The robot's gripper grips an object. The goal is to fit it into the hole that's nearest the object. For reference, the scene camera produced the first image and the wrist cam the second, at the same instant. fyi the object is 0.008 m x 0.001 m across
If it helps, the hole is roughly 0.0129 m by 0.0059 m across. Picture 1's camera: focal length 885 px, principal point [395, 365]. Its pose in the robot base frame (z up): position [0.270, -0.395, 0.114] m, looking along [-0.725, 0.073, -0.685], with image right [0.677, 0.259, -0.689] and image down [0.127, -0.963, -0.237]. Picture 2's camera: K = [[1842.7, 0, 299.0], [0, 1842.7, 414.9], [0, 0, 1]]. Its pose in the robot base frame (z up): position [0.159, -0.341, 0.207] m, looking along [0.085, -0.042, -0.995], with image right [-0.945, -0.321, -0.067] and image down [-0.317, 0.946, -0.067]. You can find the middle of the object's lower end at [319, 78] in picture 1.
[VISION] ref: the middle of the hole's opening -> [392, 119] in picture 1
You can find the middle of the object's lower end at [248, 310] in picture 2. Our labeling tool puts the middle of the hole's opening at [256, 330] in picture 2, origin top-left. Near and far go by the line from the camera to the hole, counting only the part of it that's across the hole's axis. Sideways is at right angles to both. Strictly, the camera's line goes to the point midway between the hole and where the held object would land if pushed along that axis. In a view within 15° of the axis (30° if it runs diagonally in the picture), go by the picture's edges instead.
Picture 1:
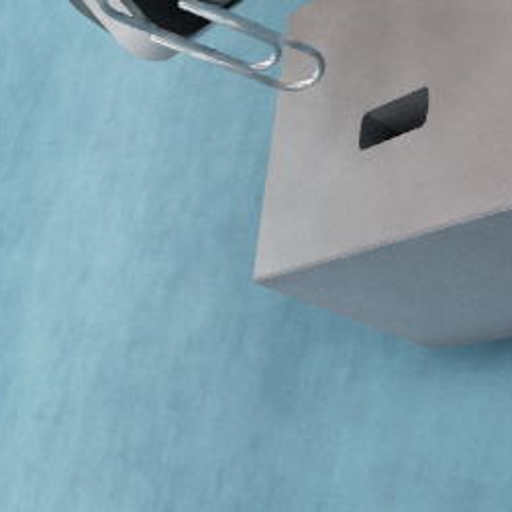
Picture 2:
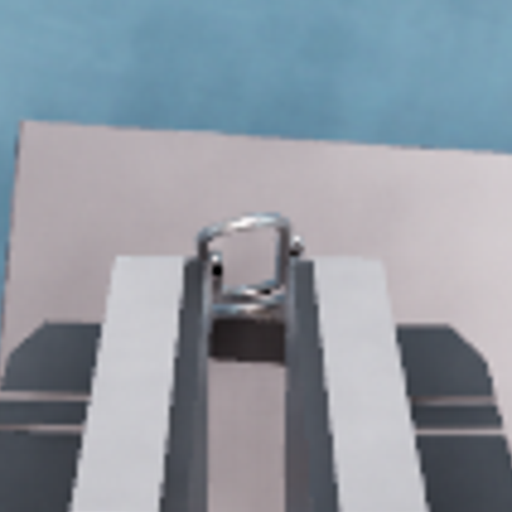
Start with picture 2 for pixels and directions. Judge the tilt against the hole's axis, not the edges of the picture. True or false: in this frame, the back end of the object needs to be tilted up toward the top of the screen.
False
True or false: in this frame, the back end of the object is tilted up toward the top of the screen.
True
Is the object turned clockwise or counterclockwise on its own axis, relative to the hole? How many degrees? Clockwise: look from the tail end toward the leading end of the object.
Counterclockwise, 15°
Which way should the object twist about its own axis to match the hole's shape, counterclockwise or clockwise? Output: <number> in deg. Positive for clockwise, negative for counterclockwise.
15
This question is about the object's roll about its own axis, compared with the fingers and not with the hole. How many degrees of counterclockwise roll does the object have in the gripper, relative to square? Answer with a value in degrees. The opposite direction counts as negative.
11
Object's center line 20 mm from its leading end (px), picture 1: [172, 17]
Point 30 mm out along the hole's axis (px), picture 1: [205, 3]
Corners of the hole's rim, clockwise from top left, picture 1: [361, 114], [430, 83], [426, 124], [357, 152]
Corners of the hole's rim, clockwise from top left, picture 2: [188, 293], [329, 303], [324, 368], [183, 357]
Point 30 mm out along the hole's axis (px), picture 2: [219, 285]
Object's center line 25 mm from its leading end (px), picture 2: [248, 233]
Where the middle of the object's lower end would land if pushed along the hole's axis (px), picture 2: [261, 327]
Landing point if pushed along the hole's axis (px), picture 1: [390, 122]
